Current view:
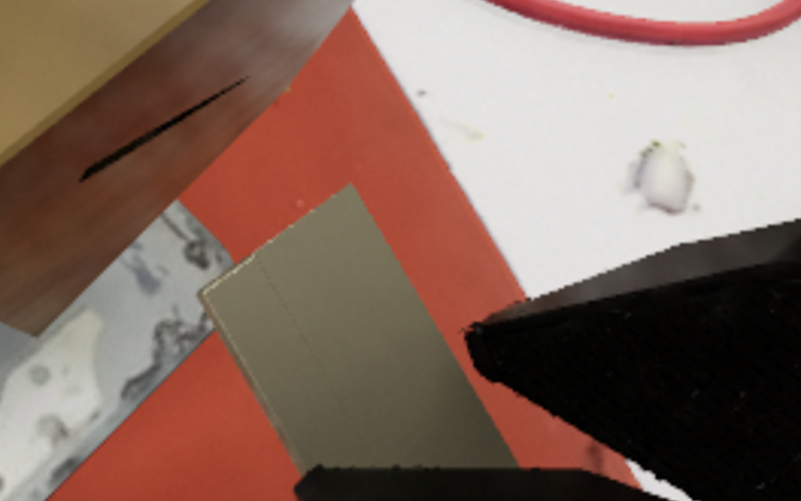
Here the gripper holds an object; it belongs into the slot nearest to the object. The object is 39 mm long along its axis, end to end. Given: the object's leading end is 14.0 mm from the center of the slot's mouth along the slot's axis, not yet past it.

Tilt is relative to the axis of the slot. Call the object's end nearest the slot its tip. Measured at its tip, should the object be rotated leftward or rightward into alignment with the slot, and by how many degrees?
Leftward, 9°
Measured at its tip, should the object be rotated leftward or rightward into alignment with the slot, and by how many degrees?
Leftward, 9°
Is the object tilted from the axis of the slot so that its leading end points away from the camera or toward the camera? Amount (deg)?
toward, 14 deg
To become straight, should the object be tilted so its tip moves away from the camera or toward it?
It should be tilted so its tip moves away from the camera.
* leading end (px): (277, 234)
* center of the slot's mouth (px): (170, 123)
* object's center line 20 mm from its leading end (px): (395, 435)
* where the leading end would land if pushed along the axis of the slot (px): (178, 113)
